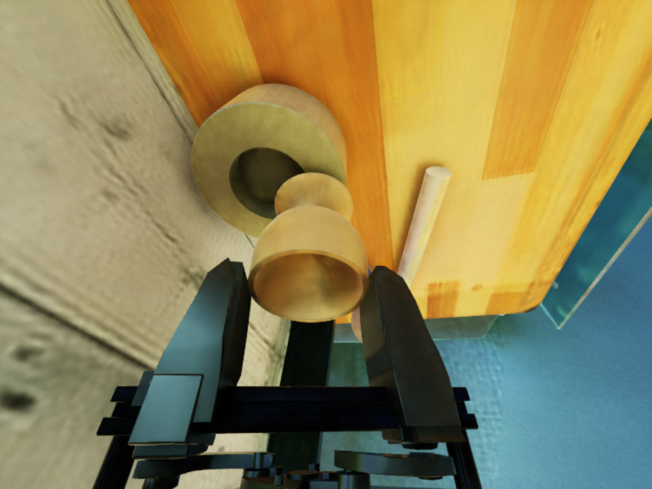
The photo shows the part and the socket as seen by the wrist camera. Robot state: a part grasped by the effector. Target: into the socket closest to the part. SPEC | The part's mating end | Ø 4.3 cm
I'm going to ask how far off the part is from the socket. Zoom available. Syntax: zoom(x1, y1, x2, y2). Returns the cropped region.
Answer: zoom(130, 110, 450, 430)
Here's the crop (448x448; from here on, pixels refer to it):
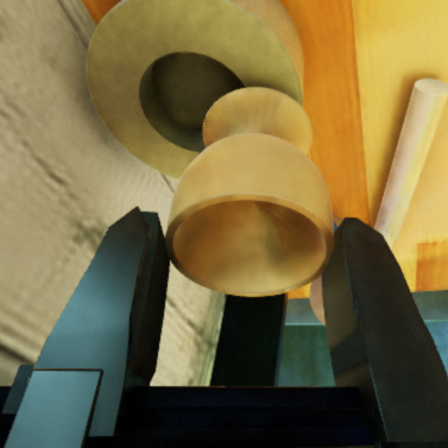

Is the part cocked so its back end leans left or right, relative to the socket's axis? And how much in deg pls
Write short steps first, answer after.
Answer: Leading end at (257, 134)
50 mm back along its center line: (251, 232)
If it were straight, that would be at (239, 232)
The difference has a component of 10.7 px right
At about 3.38 px/mm, that's 10.7 / 3.38 = 3.2 mm
Its back end leans asin(3.2 / 50) = 4° that way, so its leading end points left
Answer: Right, 4°

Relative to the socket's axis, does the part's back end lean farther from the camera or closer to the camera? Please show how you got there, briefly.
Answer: Leading end at (257, 134)
50 mm back along its center line: (251, 232)
If it were straight, that would be at (239, 232)
The difference has a component of 3.1 px closer to the camera
At about 2.21 px/mm, that's 3.1 / 2.21 = 1.4 mm
Its back end leans asin(1.4 / 50) = 2° that way, so its leading end points farther from the camera
Answer: Closer
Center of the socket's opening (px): (195, 107)
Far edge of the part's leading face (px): (242, 173)
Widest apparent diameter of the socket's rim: 118 px
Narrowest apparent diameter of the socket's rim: 94 px
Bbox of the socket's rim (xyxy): [139, 52, 251, 152]
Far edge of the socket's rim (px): (186, 149)
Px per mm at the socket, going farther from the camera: 2.2
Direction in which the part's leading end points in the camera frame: [0.00, -0.68, 0.73]
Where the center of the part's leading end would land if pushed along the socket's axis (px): (258, 130)
